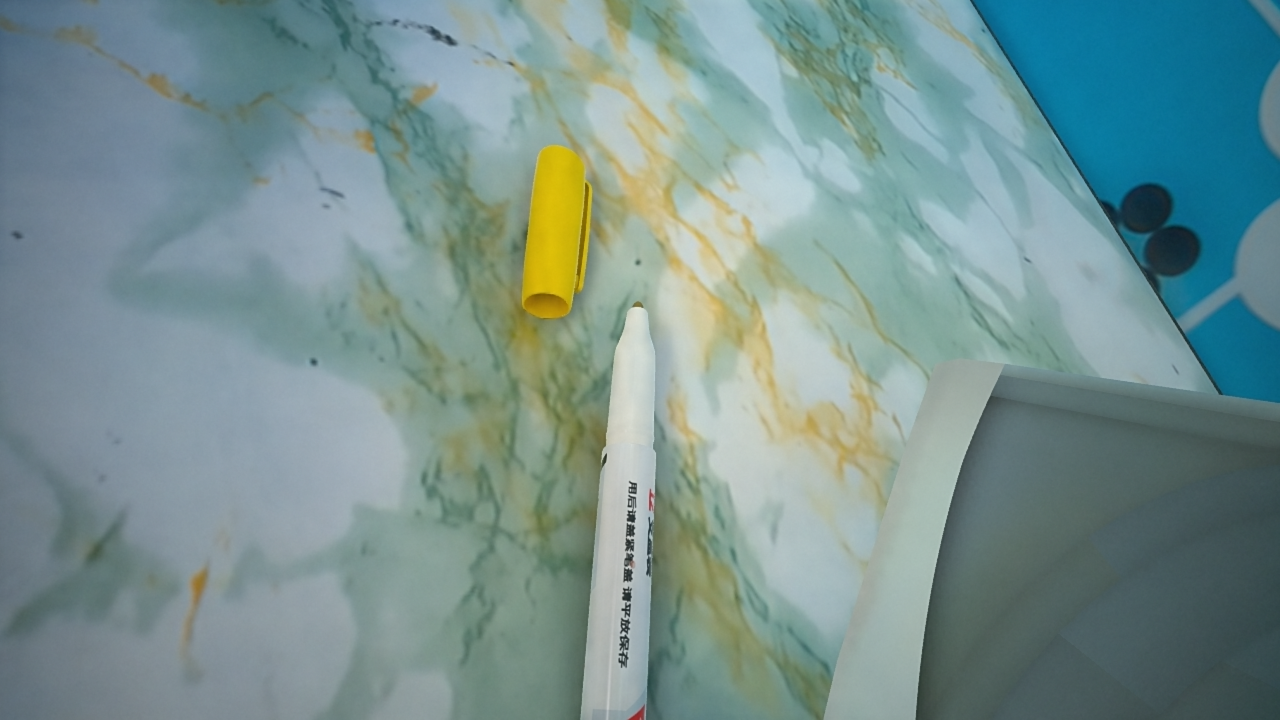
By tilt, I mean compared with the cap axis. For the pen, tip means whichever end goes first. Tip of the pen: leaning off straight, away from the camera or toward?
Toward
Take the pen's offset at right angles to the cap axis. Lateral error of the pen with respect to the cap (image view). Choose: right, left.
Right
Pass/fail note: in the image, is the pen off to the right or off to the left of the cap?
Off to the right
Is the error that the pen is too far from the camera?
No
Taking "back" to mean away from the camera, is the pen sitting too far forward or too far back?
too far forward
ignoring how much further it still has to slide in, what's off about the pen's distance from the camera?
it's too close
